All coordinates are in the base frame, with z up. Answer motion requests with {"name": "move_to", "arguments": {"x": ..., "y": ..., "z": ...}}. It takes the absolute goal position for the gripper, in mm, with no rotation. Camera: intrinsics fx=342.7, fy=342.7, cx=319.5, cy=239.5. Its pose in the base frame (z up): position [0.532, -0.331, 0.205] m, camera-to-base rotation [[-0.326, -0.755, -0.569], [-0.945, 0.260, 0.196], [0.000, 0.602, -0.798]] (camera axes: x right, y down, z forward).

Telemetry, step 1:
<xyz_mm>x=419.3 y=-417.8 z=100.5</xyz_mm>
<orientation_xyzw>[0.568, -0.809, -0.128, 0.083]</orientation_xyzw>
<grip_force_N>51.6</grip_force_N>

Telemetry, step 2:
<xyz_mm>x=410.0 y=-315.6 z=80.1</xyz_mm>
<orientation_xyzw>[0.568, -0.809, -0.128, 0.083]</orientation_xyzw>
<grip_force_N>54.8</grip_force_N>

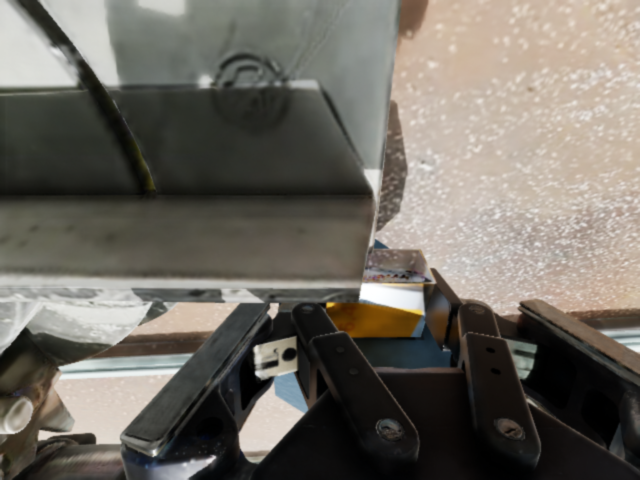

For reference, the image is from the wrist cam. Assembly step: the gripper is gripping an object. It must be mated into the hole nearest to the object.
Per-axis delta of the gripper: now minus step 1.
x=-9.3 y=102.2 z=-20.4

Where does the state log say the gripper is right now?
x=410.0 y=-315.6 z=80.1
